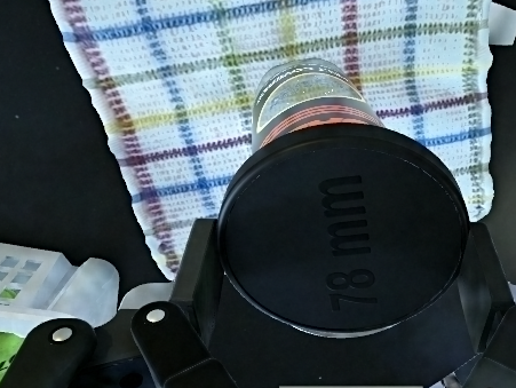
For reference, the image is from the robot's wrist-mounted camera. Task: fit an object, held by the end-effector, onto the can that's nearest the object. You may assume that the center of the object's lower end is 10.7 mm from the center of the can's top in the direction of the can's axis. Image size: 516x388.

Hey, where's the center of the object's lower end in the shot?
(344, 234)

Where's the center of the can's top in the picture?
(355, 258)

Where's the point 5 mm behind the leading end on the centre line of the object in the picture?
(344, 244)

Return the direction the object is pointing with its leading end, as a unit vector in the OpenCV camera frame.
[-0.04, -0.66, 0.75]

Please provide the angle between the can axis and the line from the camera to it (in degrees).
33

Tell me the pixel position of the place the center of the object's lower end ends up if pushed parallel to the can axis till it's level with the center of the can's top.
(339, 219)

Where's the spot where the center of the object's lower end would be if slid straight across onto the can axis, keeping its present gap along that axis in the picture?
(360, 274)

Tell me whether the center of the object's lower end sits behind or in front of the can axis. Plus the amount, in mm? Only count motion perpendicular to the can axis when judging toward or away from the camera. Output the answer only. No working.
17.1 mm in front

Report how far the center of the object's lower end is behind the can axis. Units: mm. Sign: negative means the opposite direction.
-17.1

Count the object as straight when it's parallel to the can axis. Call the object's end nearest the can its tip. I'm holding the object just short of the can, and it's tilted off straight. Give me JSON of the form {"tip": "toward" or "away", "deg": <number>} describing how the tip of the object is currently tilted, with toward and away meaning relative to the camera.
{"tip": "toward", "deg": 8}

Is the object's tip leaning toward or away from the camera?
It's leaning toward the camera.

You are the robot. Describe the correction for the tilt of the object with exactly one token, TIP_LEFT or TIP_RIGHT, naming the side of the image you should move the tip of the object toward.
TIP_LEFT
